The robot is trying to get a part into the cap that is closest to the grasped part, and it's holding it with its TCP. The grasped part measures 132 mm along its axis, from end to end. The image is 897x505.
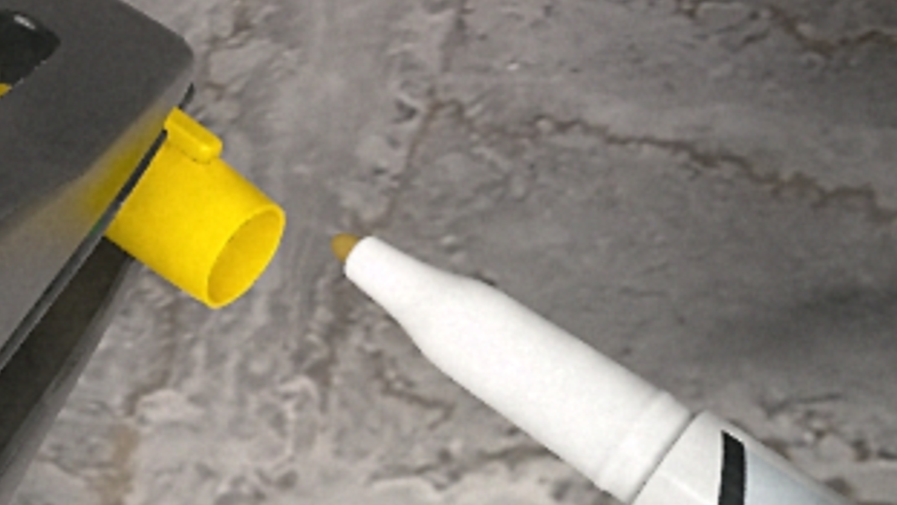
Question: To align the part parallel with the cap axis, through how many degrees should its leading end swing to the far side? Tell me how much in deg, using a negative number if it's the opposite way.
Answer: -1
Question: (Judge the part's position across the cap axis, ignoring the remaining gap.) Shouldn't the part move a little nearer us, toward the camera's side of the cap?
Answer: No
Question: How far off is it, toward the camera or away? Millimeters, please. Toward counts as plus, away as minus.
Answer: +2.0 mm
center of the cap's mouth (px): x=245, y=257
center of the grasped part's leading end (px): x=332, y=238
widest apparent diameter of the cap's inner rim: 108 px
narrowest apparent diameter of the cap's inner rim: 42 px
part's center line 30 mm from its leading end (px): x=638, y=443
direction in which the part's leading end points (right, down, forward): [-0.74, -0.55, 0.38]
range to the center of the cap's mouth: 11.2 cm
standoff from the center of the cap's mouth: 6.4 mm
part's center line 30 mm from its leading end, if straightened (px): x=635, y=448
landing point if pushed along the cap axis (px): x=275, y=198
